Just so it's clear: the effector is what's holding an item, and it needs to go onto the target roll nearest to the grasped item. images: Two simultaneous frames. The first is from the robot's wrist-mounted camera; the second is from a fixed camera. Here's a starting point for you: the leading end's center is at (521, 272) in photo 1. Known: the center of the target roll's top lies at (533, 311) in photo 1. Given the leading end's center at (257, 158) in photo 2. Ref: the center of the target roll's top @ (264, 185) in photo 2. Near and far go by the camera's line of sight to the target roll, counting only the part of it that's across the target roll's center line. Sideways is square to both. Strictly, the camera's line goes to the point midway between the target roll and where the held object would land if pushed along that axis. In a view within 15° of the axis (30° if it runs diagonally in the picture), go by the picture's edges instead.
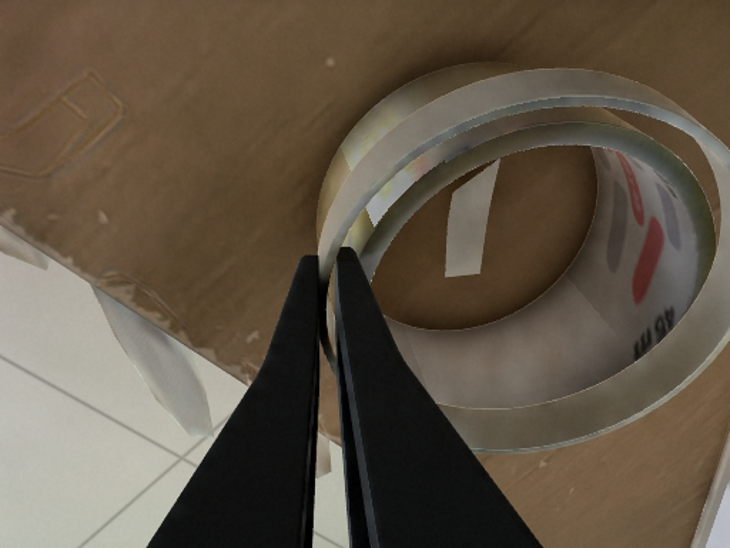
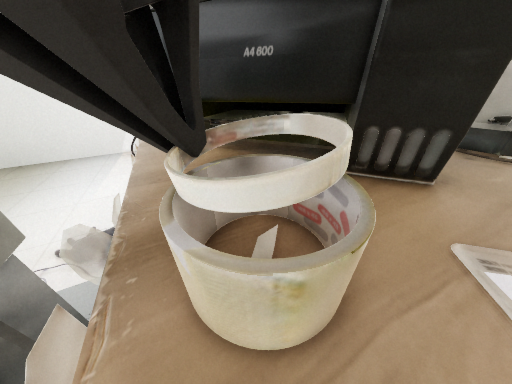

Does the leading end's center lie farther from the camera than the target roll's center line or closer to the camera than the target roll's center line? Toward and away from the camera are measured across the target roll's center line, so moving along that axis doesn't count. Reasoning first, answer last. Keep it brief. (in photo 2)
Photo 2: leading end at (257, 158), target roll at (264, 185)
Photo 1: leading end at (521, 272), target roll at (533, 311)
Let g be the gap along the axis, d the offset away from photo 2's camera, and s the offset to the right in photo 2
s ≈ -3.3 mm
In photo 2 it looks 14.1 mm out along the axis: 0.87 g + 0.49 d + 0.01 s = 14.1
In photo 1 it looks -8.1 mm out along the axis: 0.66 g - 0.7 d + 0.26 s = -8.1
Solving: g = 6.8 mm, d = 16.8 mm
Final answer: Farther

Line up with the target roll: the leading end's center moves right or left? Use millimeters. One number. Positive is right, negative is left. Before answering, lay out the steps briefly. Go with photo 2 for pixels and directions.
Leading end at (257, 158), target roll at (264, 185)
Gap along the axis ≈ 6.8 mm
Pushed straight on, it lands at (257, 170)
Its miss has a component of 6.6 px left
Scale that way ≈ 1.98 px/mm
Offset = 6.6 / 1.98 = 3.3 mm
Final answer: 3.3

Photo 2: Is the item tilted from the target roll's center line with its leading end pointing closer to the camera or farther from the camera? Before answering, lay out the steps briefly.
If it were straight, the item would be seen about 69° from end-on
It's seen about 67° from end-on
Its back end leans 69 - 67 = 2° closer to the camera, so its leading end points farther from the camera
Final answer: Farther

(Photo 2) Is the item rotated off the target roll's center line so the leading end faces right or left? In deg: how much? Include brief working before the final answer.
Leading end at (257, 158)
10 mm back along its center line: (254, 140)
If it were straight, that would be at (257, 139)
The difference has a component of 2.8 px left
At about 2.02 px/mm, that's 2.8 / 2.02 = 1.4 mm
Its back end leans asin(1.4 / 10) = 8° that way, so its leading end points right
Final answer: Right, 8°
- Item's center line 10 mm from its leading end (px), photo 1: (534, 301)
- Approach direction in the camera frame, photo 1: [-0.17, -0.50, 0.85]
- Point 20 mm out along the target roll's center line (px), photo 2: (265, 142)
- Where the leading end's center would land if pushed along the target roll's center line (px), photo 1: (509, 256)

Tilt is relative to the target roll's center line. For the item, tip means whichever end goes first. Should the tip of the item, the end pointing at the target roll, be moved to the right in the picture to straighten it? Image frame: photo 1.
No
